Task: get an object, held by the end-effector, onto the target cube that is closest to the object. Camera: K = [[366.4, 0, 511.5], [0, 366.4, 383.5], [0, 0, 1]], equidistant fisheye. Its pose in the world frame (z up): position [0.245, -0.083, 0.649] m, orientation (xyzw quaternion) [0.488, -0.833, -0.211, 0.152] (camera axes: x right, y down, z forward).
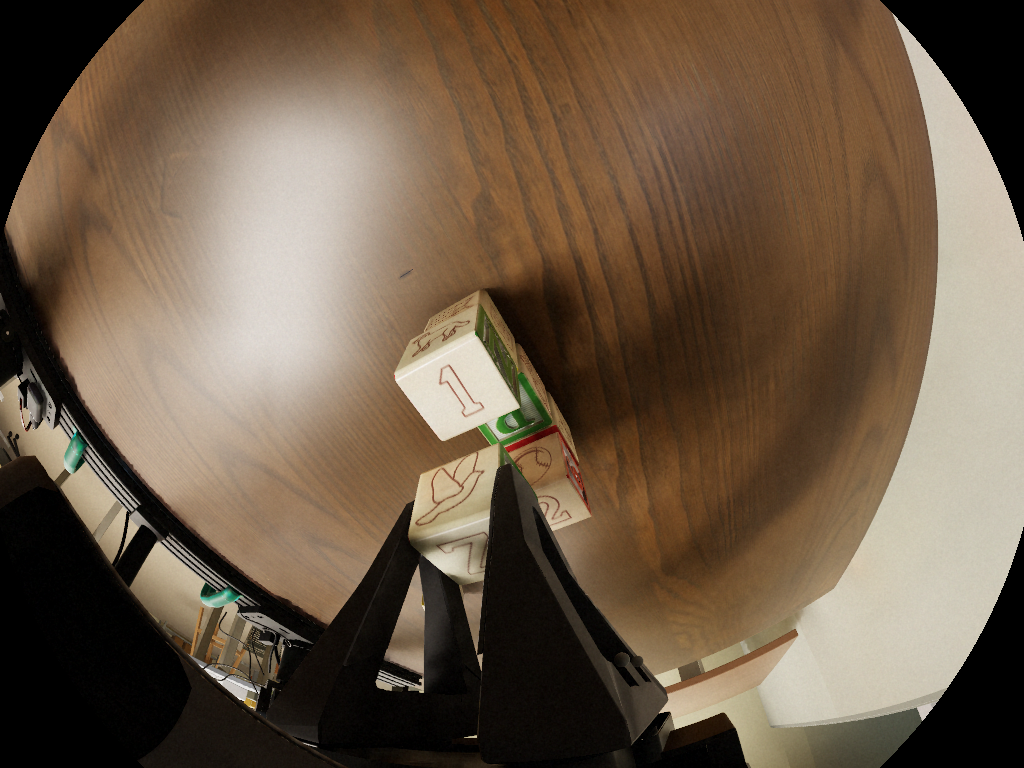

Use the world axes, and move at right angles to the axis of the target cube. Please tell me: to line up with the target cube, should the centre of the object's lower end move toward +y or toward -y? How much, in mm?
-y, 11.0 mm

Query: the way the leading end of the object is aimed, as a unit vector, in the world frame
[-0.01, -0.01, -1.00]

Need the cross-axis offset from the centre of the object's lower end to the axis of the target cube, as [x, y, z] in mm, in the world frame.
[-2.1, -11.0, 0.0]

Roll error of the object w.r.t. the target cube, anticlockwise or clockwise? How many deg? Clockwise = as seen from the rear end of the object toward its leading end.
Clockwise, 2°

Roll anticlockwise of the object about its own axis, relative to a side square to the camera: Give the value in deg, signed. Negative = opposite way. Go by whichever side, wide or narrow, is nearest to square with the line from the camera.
31

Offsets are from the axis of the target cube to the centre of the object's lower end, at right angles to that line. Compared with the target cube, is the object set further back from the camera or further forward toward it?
Further back
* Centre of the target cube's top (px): (507, 414)
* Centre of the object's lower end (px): (480, 484)
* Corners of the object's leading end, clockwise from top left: (421, 470), (499, 439), (537, 495), (465, 520)
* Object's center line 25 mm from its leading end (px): (478, 543)
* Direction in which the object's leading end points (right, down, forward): [-0.04, -0.50, 0.87]
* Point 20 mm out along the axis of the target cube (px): (509, 444)
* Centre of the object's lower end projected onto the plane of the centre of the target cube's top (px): (482, 421)
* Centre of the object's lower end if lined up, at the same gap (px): (511, 476)
